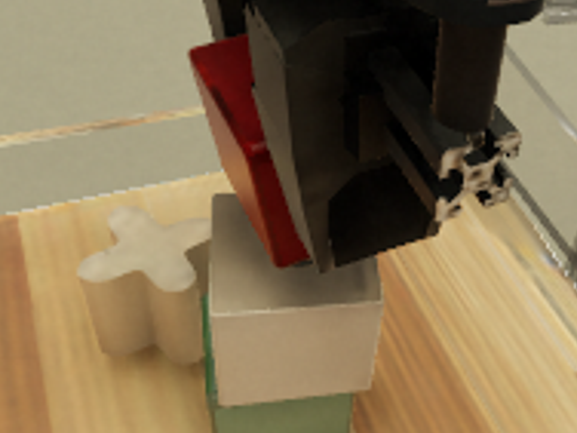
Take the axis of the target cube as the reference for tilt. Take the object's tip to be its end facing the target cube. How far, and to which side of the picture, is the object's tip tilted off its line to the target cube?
8.2° to the right
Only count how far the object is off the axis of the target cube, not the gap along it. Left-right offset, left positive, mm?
-5 mm
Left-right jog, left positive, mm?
5 mm
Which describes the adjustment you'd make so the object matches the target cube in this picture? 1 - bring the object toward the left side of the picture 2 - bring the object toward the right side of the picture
1
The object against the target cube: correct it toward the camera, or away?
toward the camera
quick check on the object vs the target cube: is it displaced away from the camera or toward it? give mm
away from the camera, 9 mm
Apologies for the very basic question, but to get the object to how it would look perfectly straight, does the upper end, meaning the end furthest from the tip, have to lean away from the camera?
Yes
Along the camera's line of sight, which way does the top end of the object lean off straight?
Toward the camera
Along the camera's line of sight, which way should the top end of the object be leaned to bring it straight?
Away from the camera
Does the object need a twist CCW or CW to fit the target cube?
It needs a 17.4° twist CW.
